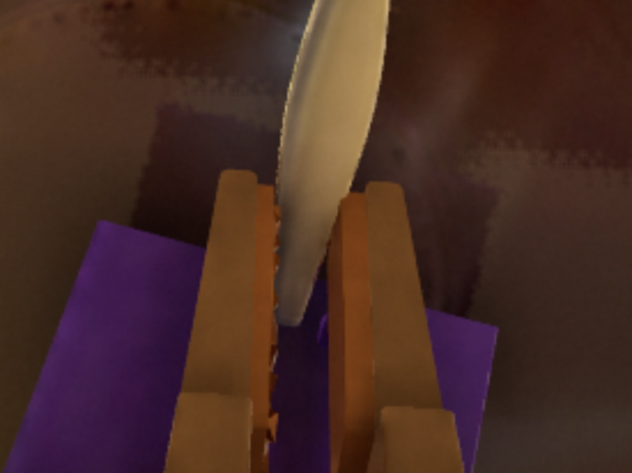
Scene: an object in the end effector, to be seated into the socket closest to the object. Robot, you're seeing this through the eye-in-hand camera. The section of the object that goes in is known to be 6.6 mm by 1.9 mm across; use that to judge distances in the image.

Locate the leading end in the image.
(282, 320)
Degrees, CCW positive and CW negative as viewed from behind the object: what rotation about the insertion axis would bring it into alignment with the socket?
-9°
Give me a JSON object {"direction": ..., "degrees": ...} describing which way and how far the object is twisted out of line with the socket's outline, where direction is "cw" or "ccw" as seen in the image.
{"direction": "ccw", "degrees": 9}
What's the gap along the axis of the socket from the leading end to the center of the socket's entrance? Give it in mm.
3.1 mm
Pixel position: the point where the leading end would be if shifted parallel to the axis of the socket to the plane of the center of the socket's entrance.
(279, 332)
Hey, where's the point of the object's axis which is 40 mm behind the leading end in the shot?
(341, 56)
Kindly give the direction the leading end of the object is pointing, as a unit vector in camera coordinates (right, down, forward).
[-0.17, 0.80, 0.58]
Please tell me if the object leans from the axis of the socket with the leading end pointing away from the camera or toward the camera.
Toward
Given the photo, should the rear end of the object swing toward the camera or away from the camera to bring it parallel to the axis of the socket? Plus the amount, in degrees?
Toward, 18°
